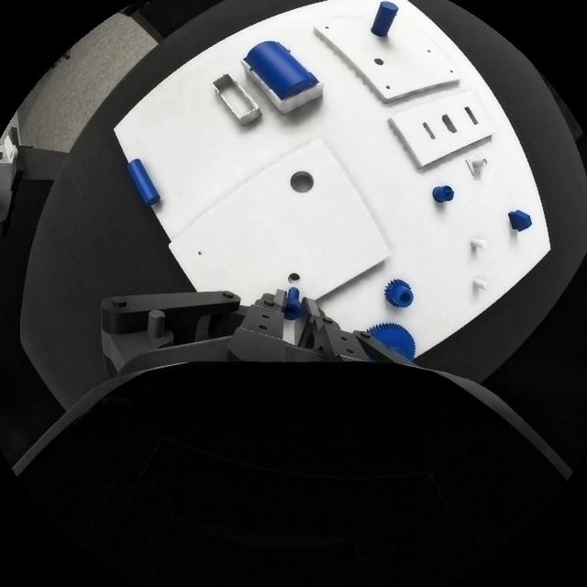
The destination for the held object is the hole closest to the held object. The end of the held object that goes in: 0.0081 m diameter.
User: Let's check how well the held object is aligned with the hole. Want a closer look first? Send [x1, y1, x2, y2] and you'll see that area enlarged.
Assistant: [240, 230, 340, 330]
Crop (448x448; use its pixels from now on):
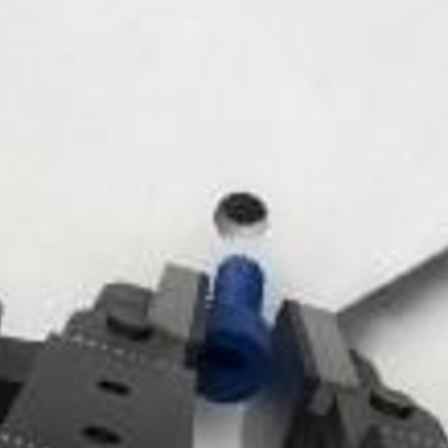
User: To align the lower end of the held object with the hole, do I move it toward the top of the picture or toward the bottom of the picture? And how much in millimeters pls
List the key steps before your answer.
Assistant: Leading end at [240, 277], hole at [241, 218]
Gap along the axis ≈ 8.7 mm
Pushed straight in, it lands at [243, 262]
Its miss has a component of 43.8 px toward the bottom of the picture
Scale that way ≈ 5.69 px/mm
Offset = 43.8 / 5.69 = 7.7 mm
Answer: 7.7 mm up
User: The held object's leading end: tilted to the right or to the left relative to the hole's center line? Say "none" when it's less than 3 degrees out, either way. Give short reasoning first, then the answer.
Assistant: Leading end at [240, 277]
20 mm back along its center line: [230, 339]
If it were straight, that would be at [233, 316]
The difference has a component of 3.3 px to the left
At about 6.88 px/mm, that's 3.3 / 6.88 = 0.5 mm
Its back end leans asin(0.5 / 20) = 1° that way, so its leading end points to the right
Answer: none
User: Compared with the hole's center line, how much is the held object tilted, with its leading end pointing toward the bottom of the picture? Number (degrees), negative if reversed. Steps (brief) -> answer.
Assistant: Leading end at [240, 277]
20 mm back along its center line: [230, 339]
If it were straight, that would be at [233, 316]
The difference has a component of 23.4 px toward the bottom of the picture
At about 6.5 px/mm, that's 23.4 / 6.5 = 3.6 mm
Its back end leans asin(3.6 / 20) = 10° that way, so its leading end points toward the top of the picture
Answer: -10
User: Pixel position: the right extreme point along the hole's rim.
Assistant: [267, 219]
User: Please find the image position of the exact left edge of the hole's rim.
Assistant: [214, 218]
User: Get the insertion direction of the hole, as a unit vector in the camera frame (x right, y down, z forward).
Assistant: [0.06, -0.29, 0.96]
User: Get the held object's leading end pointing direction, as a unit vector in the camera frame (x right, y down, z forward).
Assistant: [0.08, -0.46, 0.89]
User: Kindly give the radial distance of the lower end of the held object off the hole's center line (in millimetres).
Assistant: 7.7
